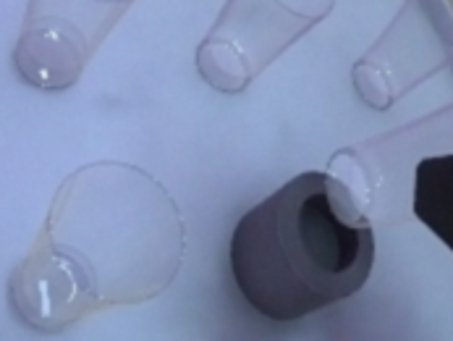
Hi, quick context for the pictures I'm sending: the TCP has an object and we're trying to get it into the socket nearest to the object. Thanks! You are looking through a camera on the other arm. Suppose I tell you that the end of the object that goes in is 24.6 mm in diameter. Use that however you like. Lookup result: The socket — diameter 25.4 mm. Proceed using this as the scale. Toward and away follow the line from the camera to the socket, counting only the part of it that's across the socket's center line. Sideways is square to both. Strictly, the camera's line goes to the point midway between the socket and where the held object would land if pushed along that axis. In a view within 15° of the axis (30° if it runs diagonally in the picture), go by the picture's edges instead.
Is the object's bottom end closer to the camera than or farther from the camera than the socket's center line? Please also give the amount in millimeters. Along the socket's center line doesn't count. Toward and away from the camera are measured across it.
Farther, 7 mm
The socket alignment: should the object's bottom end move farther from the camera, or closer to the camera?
Closer
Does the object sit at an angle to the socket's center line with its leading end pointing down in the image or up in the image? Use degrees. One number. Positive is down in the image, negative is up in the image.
-16.2
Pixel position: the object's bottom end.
(347, 188)
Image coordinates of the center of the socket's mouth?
(329, 232)
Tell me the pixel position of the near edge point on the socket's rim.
(304, 248)
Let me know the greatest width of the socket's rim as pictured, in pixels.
82 px
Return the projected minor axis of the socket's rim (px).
56 px
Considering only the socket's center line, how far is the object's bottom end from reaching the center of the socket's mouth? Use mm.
9 mm
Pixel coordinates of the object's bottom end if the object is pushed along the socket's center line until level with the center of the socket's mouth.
(329, 200)
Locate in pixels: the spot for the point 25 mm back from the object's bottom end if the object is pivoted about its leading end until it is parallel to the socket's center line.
(398, 152)
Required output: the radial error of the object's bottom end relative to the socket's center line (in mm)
11 mm
